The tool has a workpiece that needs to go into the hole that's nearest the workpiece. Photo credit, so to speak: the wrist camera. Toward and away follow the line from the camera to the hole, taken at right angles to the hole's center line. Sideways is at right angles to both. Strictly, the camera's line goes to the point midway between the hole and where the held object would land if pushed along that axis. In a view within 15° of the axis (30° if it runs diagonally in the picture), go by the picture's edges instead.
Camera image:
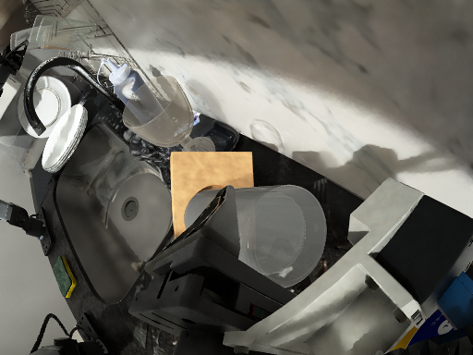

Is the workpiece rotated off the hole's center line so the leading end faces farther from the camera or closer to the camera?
Closer
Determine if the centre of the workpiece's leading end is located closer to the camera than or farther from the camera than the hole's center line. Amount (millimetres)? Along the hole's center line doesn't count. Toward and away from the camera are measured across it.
Closer, 6 mm
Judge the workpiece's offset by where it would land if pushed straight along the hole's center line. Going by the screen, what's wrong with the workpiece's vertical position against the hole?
It's low
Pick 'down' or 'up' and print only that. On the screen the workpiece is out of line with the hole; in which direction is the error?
down
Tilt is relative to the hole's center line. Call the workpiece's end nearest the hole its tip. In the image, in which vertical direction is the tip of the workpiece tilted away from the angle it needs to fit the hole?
Down
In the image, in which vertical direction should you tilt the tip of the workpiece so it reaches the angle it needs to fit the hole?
Up
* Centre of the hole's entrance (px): (217, 214)
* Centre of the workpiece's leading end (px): (211, 217)
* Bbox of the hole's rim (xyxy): [187, 184, 245, 243]
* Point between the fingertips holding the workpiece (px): (256, 215)
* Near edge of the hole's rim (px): (190, 201)
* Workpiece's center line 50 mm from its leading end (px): (228, 222)
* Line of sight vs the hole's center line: 16°
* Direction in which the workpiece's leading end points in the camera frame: [-0.43, 0.08, 0.90]
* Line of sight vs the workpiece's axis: 19°
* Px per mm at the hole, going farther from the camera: 0.8
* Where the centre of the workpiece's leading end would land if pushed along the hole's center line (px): (210, 217)
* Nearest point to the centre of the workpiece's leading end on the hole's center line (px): (218, 215)
